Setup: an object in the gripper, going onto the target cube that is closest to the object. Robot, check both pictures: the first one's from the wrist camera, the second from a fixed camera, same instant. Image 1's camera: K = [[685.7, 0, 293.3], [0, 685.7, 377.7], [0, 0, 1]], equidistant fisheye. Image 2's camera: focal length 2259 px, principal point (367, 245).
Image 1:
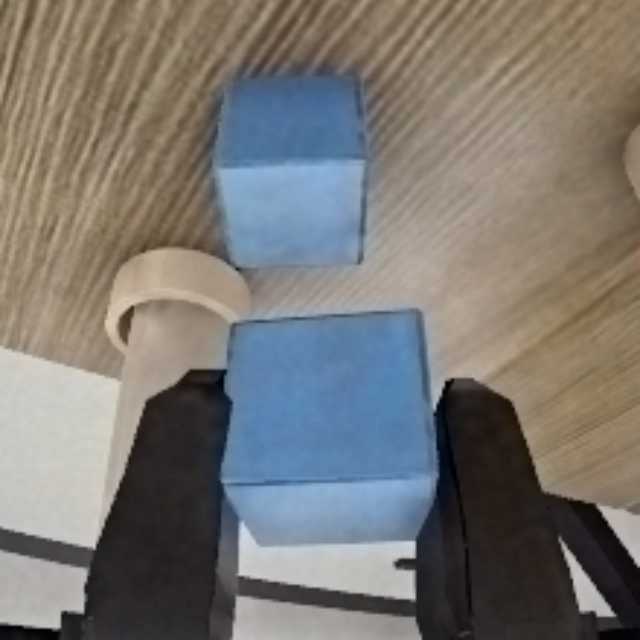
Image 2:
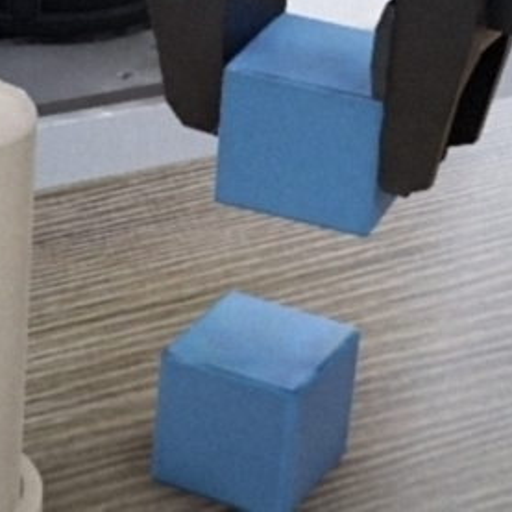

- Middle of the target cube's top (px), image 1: (294, 219)
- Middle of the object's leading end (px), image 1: (333, 364)
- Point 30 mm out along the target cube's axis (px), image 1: (290, 345)
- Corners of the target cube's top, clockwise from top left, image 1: (210, 163), (370, 159), (365, 268), (230, 270)
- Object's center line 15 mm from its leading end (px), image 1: (334, 446)
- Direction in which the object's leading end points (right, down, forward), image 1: [0.02, -0.86, 0.51]
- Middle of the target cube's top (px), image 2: (262, 339)
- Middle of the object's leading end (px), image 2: (315, 188)
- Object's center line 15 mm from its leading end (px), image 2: (323, 114)
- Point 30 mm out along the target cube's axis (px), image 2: (276, 199)
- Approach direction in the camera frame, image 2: [-0.11, 0.88, 0.45]
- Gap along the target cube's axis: 0.034 m
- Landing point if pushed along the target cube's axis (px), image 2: (298, 349)
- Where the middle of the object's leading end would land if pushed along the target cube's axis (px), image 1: (331, 217)

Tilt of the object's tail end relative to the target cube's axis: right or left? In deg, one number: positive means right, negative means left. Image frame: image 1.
0

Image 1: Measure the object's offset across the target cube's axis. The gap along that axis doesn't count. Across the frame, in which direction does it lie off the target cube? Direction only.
right

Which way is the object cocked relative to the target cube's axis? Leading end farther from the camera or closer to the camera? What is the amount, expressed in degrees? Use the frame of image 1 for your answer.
1 deg closer

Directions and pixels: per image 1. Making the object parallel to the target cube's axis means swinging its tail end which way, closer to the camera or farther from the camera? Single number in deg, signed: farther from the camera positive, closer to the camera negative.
-1

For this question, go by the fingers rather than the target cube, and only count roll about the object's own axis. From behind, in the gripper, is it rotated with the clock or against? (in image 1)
against

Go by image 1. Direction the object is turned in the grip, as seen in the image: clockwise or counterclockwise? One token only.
counterclockwise

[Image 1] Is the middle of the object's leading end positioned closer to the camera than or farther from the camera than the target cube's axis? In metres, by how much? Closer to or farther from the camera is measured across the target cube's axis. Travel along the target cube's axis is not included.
0.000 m

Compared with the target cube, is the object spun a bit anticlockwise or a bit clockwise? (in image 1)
anticlockwise

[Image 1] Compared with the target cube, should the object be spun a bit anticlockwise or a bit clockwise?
clockwise
